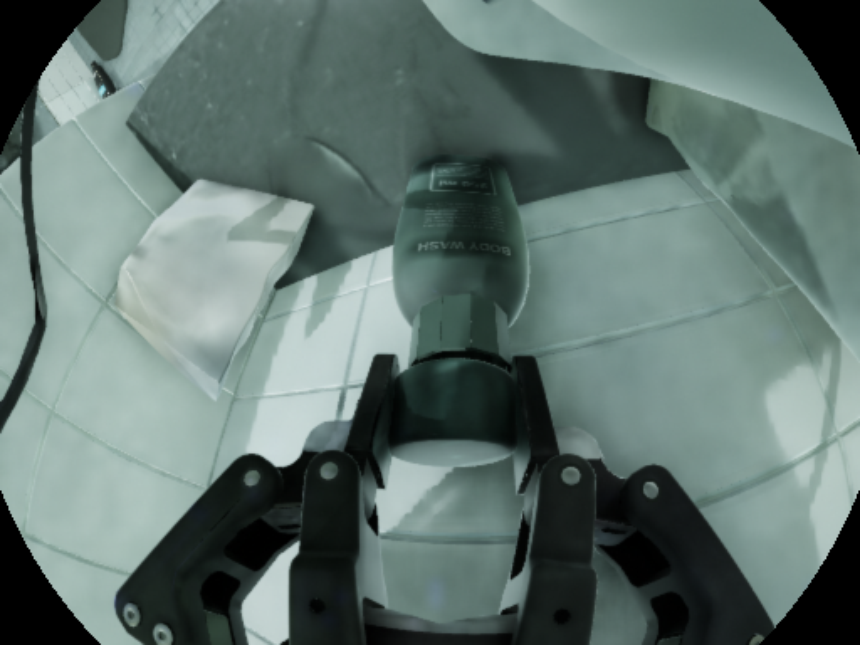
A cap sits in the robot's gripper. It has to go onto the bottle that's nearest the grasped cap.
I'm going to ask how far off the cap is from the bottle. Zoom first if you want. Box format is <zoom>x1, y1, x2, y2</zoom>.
<zoom>370, 300, 560, 490</zoom>
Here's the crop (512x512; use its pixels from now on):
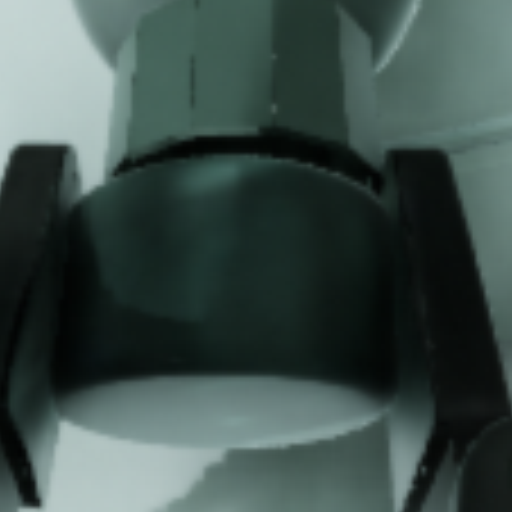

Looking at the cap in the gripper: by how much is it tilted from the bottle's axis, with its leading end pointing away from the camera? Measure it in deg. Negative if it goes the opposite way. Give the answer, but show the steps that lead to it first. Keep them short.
If it were straight, the cap would be seen about 64° from end-on
It's seen about 63° from end-on
Its rear end leans 64 - 63 = 1° nearer to the camera, so its leading end points further from the camera
Answer: +1

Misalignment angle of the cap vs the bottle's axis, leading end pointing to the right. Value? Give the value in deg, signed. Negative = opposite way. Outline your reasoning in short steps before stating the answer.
Leading end at (230, 225)
20 mm back along its center line: (226, 388)
If it were straight, that would be at (227, 388)
The difference has a component of 1.4 px to the left
At about 9.3 px/mm, that's 1.4 / 9.3 = 0.2 mm
Its rear end leans asin(0.2 / 20) = 1° that way, so its leading end points to the right
Answer: +1

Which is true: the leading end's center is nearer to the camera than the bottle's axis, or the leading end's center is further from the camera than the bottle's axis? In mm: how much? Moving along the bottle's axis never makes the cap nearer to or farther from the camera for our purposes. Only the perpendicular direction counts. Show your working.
Leading end at (230, 225), bottle at (244, 202)
Gap along the axis ≈ 1.9 mm
Pushed straight on, it lands at (230, 211)
Its miss has a component of 9.1 px further from the camera
Scale that way ≈ 3.93 px/mm
Offset = 9.1 / 3.93 = 2.3 mm
Answer: 2.3 mm further

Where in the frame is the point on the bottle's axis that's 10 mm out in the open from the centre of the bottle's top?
(244, 280)

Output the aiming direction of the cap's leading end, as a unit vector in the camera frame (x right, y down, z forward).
[0.06, -0.79, 0.62]

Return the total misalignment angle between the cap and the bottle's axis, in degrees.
1
